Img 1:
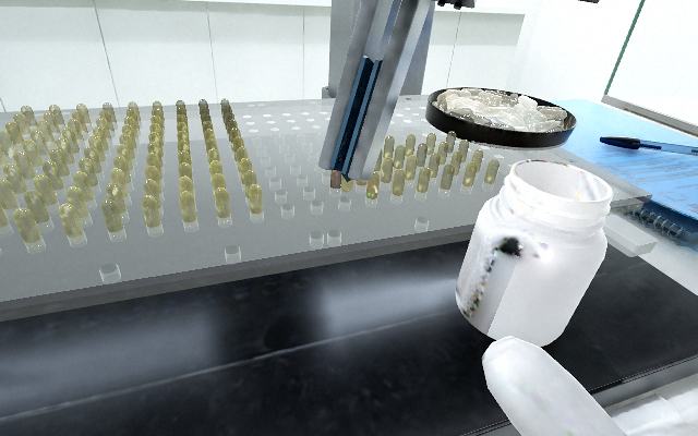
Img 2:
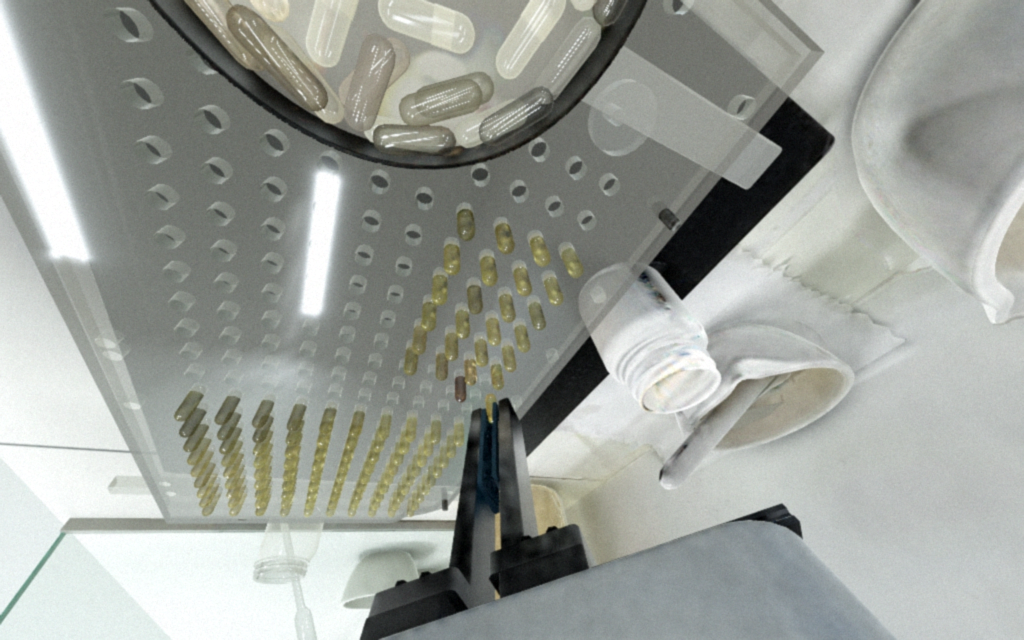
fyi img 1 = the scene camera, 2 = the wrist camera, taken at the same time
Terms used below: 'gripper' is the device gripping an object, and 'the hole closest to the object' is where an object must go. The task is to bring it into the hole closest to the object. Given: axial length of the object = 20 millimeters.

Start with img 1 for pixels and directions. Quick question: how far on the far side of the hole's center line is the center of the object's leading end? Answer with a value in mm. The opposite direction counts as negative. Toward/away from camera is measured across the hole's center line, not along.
-3.1
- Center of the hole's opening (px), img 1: (344, 199)
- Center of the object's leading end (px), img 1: (345, 191)
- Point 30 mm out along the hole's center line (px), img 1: (348, 146)
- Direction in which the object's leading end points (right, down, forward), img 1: [-0.19, 0.88, 0.44]
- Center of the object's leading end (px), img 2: (490, 395)
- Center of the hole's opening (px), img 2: (485, 383)
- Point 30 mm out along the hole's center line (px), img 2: (490, 431)
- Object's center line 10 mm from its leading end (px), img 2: (491, 408)
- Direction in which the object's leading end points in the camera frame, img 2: [-0.15, -0.55, 0.82]
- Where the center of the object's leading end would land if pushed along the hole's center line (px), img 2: (489, 385)
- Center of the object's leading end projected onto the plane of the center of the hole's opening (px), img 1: (344, 202)
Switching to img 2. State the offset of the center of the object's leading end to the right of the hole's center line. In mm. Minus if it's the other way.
+2.0
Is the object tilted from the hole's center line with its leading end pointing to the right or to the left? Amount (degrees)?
1 degree left
